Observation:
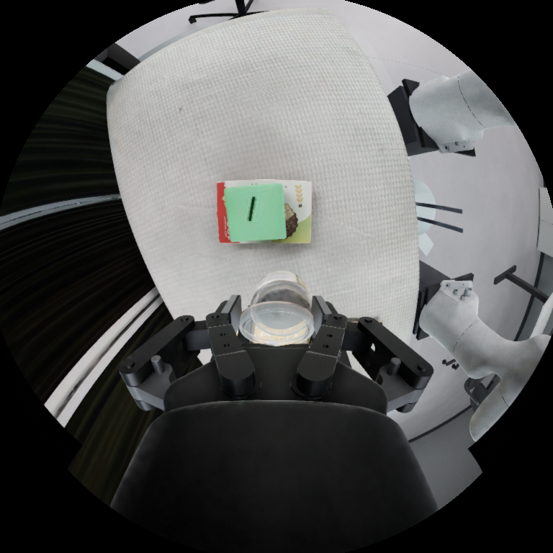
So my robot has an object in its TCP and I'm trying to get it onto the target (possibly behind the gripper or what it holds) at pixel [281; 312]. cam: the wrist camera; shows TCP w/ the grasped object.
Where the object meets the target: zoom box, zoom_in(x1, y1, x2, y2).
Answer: zoom_in(210, 250, 350, 390)
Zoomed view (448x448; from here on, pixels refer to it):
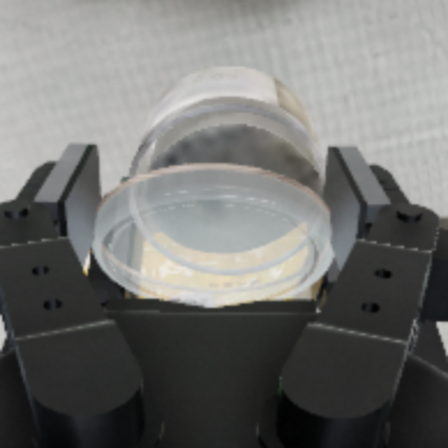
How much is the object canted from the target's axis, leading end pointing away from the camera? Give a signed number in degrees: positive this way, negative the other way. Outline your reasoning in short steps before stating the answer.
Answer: If it were straight, the object would be seen about 36° from end-on
It's seen about 59° from end-on
Its back end leans 59 - 36 = 23° farther from the camera, so its leading end points closer to the camera
Final answer: -23
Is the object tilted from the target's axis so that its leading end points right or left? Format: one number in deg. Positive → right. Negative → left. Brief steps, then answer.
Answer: Leading end at (213, 236)
10 mm back along its center line: (213, 269)
If it were straight, that would be at (213, 259)
The difference has a component of 0.6 px left
At about 4.01 px/mm, that's 0.6 / 4.01 = 0.1 mm
Its back end leans asin(0.1 / 10) = 1° that way, so its leading end points right
Final answer: 1
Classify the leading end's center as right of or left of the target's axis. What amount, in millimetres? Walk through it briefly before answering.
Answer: Leading end at (213, 236), target at (229, 198)
Gap along the axis ≈ 18.3 mm
Pushed straight on, it lands at (214, 198)
Its miss has a component of 15.1 px left
Scale that way ≈ 3.5 px/mm
Offset = 15.1 / 3.5 = 4.3 mm
Final answer: 4.3 mm left
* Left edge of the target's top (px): (126, 198)
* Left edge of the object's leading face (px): (94, 232)
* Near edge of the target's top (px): (230, 104)
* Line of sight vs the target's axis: 33 deg
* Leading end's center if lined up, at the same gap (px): (230, 236)
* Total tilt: 22 deg
